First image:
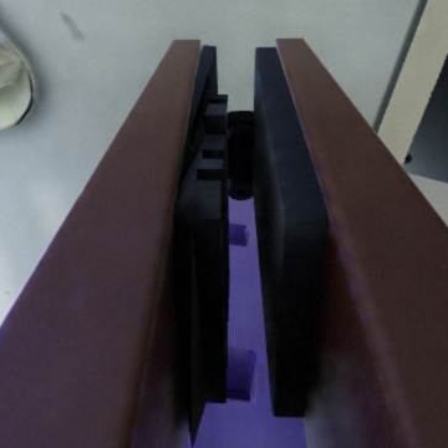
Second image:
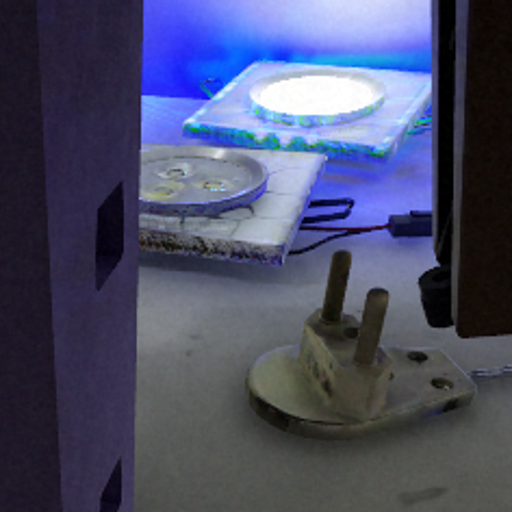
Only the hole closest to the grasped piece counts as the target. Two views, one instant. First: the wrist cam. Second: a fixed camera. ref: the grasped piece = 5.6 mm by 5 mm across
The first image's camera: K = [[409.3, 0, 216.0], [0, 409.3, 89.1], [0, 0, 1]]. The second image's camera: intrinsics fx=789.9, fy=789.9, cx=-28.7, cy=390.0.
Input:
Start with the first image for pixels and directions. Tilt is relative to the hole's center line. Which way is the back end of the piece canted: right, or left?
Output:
It's canted left.
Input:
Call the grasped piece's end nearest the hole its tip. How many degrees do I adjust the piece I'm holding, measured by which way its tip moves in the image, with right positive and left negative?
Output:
-4°
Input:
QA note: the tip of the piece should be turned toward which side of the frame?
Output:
Left
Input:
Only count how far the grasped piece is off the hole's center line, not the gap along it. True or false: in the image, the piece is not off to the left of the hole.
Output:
False
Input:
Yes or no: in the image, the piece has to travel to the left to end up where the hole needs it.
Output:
No
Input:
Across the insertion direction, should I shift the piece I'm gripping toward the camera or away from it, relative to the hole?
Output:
I should shift it toward the camera.
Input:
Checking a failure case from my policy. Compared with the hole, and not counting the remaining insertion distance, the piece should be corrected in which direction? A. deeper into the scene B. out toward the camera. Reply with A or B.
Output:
B
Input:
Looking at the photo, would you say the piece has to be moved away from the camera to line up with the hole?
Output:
No
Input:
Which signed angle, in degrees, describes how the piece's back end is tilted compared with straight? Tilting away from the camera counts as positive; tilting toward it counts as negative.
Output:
-25°
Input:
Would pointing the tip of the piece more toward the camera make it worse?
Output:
No
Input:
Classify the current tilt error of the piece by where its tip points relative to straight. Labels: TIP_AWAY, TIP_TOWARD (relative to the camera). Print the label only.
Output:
TIP_AWAY
